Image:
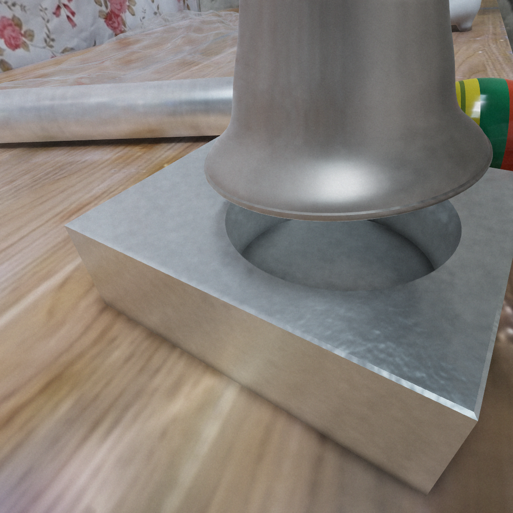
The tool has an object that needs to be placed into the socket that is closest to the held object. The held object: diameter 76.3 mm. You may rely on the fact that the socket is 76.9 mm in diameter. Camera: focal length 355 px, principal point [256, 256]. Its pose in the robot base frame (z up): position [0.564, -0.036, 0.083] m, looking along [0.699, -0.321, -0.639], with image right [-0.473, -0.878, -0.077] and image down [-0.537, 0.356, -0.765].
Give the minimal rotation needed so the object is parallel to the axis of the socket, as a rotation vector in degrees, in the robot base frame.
[2, -3, 0]
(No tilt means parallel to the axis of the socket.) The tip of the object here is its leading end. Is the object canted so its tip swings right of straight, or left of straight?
Right
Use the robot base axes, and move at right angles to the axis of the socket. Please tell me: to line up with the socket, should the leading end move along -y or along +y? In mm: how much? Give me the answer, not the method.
-y, 5.2 mm
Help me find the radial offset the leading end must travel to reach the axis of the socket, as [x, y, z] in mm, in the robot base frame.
[4.0, -5.2, 0.0]
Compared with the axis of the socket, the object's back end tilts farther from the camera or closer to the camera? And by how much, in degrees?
farther, 1°
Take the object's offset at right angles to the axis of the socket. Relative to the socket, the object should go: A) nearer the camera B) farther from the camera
B
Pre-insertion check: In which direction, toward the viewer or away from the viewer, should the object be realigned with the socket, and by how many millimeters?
Away from the viewer, 6.4 mm
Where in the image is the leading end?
[336, 151]
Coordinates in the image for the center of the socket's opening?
[336, 210]
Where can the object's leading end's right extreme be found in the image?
[485, 143]
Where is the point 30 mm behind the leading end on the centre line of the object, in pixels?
[336, 28]
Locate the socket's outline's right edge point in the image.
[458, 216]
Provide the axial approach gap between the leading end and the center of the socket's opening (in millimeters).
24.2 mm
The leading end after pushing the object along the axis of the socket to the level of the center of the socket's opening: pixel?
[331, 220]
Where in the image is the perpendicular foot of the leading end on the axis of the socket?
[341, 142]
